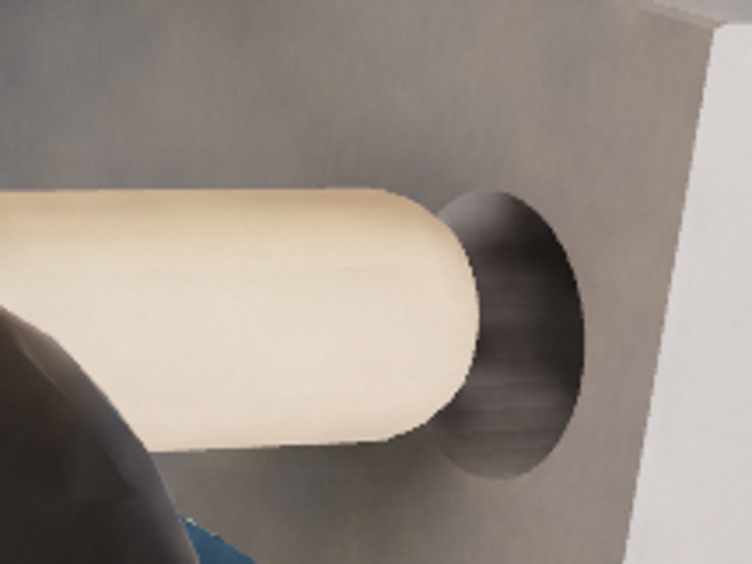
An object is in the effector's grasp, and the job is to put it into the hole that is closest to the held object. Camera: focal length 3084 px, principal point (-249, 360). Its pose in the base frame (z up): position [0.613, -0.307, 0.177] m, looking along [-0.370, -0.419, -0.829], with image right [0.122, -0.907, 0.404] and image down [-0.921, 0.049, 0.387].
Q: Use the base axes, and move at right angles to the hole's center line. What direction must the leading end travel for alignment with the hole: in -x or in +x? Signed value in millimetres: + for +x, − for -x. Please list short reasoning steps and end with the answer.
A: Move down in the image ≈ 1.5 mm, along [-0.91, 0.00, 0.41]
Move away from the camera ≈ -0.4 mm, along [-0.41, 0.00, -0.91]
x: 1.5 × -0.91 + -0.4 × -0.41 = -1.2 mm
Final answer: -1.2
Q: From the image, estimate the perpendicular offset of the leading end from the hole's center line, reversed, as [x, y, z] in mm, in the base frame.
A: [-1.2, 0.0, 1.0]
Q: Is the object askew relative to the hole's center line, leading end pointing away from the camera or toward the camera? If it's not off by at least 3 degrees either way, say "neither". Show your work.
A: If it were straight, the object would be seen about 53° from end-on
It's seen about 54° from end-on
Its rear end leans 54 - 53 = 1° away from the camera, so its leading end points toward the camera
Final answer: neither
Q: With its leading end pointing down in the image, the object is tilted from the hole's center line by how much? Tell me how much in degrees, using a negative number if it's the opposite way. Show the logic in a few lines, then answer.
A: Leading end at (437, 312)
10 mm back along its center line: (296, 316)
If it were straight, that would be at (299, 320)
The difference has a component of 3.4 px up in the image
At about 17.05 px/mm, that's 3.4 / 17.05 = 0.2 mm
Its rear end leans asin(0.2 / 10) = 1° that way, so its leading end points down in the image
Final answer: +1
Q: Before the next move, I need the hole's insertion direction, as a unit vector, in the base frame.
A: [0.00, -1.00, 0.00]
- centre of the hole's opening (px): (488, 335)
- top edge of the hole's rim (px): (480, 189)
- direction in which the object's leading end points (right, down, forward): [0.92, -0.03, 0.39]
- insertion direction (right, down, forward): [0.91, -0.05, 0.42]
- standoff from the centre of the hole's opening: 3.4 mm
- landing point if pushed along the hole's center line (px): (483, 310)
